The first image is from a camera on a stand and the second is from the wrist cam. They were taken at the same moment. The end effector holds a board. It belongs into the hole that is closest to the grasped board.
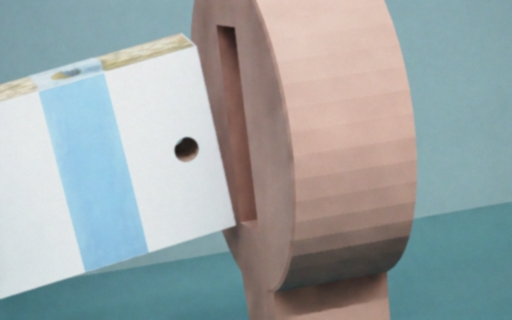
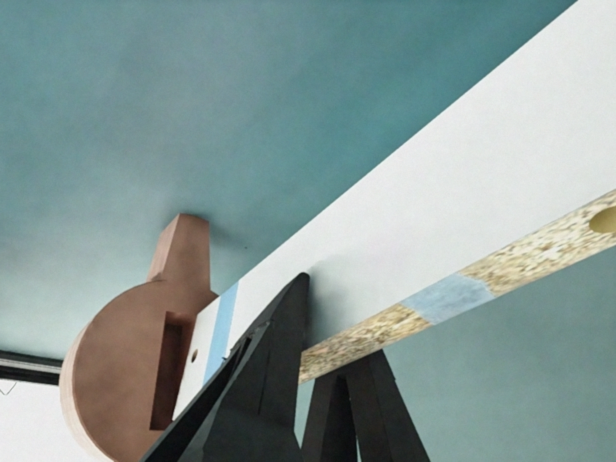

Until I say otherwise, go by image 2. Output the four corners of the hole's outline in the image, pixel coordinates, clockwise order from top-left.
(166, 310), (199, 316), (187, 431), (149, 430)
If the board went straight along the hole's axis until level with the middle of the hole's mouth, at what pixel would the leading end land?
(196, 369)
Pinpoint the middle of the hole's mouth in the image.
(176, 368)
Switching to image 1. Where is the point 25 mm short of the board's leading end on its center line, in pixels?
(122, 155)
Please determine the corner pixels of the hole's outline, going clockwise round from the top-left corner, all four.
(216, 24), (234, 27), (259, 232), (240, 222)
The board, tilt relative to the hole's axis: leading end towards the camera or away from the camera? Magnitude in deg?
3° towards
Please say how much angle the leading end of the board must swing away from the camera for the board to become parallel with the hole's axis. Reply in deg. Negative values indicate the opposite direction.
3
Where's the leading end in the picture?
(209, 129)
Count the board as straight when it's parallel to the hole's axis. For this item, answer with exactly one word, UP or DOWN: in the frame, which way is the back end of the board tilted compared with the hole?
DOWN
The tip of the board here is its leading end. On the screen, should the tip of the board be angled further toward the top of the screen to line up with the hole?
No
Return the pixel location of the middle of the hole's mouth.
(237, 127)
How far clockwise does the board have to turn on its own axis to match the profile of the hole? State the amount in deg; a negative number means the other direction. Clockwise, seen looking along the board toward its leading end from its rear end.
-10
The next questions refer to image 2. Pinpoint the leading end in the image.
(200, 367)
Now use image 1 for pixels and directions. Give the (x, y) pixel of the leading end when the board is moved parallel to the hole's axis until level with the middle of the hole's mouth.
(227, 126)
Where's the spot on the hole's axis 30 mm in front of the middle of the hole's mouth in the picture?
(129, 144)
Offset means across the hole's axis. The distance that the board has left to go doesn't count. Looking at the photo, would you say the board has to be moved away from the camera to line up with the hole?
No
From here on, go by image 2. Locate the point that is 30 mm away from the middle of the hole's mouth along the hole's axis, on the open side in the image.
(201, 358)
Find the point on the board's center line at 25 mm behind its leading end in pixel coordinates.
(225, 351)
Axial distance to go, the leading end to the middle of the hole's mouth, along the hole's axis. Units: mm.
5.2 mm
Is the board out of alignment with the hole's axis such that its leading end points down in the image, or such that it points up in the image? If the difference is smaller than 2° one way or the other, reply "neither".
down
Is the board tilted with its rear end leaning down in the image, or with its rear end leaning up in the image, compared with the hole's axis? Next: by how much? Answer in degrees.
6° up
